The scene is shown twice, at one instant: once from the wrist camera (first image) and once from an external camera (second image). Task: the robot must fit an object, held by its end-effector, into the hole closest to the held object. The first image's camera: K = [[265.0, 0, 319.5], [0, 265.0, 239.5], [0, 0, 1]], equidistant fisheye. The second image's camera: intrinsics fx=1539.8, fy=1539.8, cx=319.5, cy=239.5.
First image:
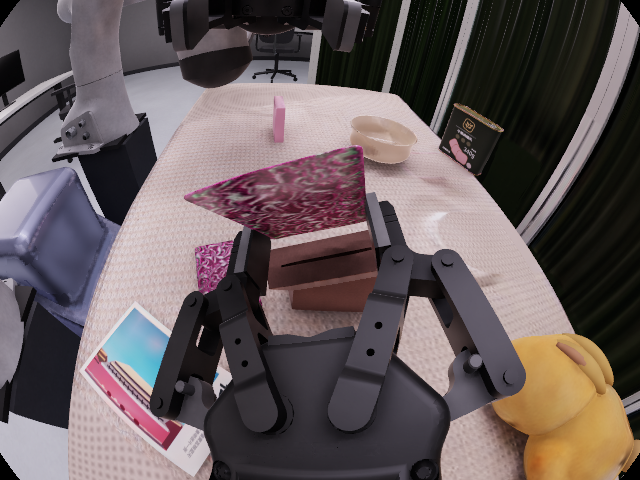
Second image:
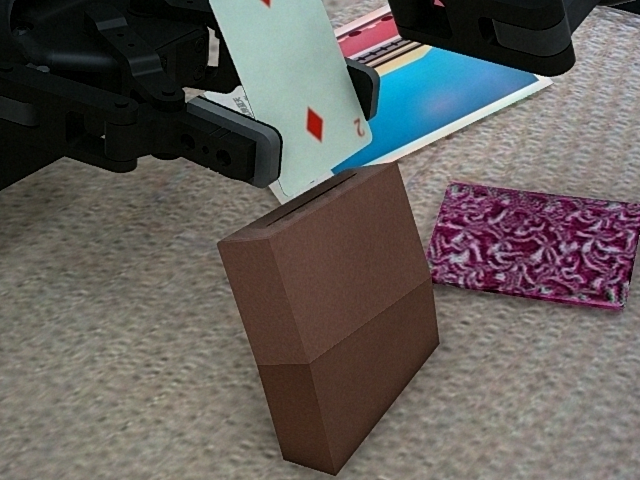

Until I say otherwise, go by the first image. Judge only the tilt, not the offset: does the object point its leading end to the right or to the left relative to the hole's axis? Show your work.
Leading end at x=319, y=230
50 mm back along its center line: x=296, y=206
If it were straight, that would be at x=289, y=202
The difference has a component of 6.5 px to the right
At about 2.33 px/mm, that's 6.5 / 2.33 = 2.8 mm
Its back end leans asin(2.8 / 50) = 3° that way, so its leading end points to the left
=> Left
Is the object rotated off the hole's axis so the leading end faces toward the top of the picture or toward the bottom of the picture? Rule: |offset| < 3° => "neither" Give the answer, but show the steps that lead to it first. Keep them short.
Leading end at x=319, y=230
50 mm back along its center line: x=296, y=206
If it were straight, that would be at x=289, y=202
The difference has a component of 4.5 px toward the bottom of the picture
At about 2.32 px/mm, that's 4.5 / 2.32 = 1.9 mm
Its back end leans asin(1.9 / 50) = 2° that way, so its leading end points toward the top of the picture
=> neither
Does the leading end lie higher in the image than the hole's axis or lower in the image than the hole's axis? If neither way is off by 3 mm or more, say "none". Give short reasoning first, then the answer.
Leading end at x=319, y=230, hole at x=324, y=257
Gap along the axis ≈ 11.0 mm
Pushed straight in, it lands at x=323, y=234
Its miss has a component of 23.2 px toward the top of the picture
Scale that way ≈ 1.59 px/mm
Offset = 23.2 / 1.59 = 14.6 mm
=> Higher
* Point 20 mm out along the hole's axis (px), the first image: x=316, y=252
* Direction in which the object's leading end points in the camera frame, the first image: [0.18, 0.16, 0.97]
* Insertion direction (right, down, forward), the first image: [0.24, 0.20, 0.95]
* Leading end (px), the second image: x=331, y=168
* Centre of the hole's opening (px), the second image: x=312, y=199
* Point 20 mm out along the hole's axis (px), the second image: x=296, y=148
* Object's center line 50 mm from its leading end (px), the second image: x=281, y=40
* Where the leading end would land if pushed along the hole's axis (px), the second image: x=340, y=196
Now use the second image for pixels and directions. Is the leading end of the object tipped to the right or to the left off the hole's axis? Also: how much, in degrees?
Right, 4°
